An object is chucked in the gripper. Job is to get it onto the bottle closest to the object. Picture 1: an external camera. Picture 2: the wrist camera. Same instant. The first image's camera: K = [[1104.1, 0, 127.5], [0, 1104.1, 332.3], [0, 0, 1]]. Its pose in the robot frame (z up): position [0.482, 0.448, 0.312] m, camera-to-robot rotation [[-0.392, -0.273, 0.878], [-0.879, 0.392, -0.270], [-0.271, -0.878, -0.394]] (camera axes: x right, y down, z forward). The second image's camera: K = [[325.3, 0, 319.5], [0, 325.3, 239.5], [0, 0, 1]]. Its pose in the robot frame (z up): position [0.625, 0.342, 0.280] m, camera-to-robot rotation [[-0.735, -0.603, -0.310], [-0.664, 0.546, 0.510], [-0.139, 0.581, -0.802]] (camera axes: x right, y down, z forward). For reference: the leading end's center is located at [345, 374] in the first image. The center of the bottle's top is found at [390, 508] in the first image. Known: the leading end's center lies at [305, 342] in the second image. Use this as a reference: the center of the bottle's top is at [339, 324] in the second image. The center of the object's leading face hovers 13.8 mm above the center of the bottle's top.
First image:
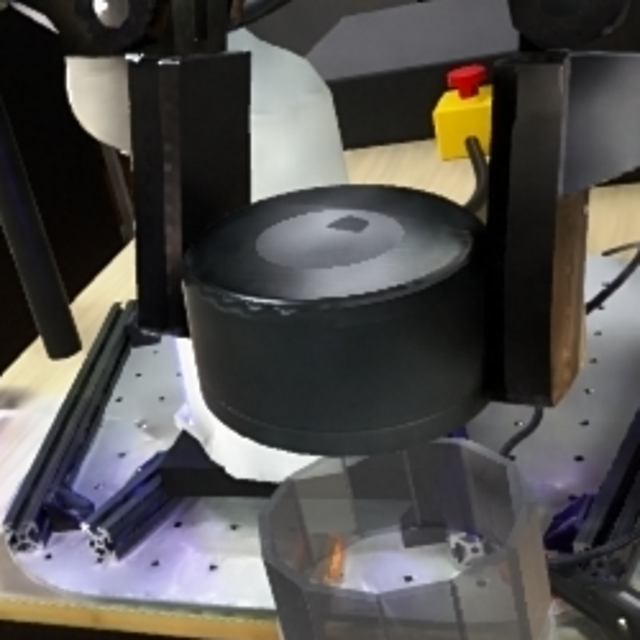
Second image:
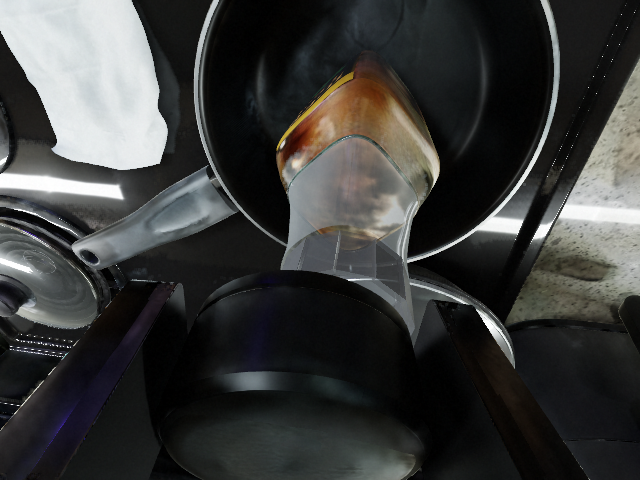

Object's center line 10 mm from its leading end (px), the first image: [338, 306]
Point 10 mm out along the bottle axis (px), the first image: [375, 442]
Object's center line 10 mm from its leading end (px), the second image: [301, 394]
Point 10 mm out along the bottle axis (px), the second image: [335, 361]
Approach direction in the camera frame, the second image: [0.14, -0.58, 0.80]
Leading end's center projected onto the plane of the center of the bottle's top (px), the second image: [316, 291]
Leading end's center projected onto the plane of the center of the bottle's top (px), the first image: [364, 462]

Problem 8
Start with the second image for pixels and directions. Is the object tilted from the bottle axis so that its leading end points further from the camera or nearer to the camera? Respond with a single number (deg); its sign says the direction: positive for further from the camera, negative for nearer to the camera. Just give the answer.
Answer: 0.9

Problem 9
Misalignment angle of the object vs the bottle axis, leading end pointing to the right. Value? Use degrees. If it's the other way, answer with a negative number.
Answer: -6.3

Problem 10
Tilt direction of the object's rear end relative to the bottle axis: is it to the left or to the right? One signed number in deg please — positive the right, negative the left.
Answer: 6.3

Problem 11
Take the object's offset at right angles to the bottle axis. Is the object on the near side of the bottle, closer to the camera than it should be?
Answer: Yes

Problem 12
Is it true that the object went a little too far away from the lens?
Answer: No

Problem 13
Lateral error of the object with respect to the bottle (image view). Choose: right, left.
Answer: Left

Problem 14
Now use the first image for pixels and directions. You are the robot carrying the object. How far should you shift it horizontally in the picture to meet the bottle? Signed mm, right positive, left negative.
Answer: +1.9 mm

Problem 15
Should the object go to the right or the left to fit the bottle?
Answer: It should go to the right.
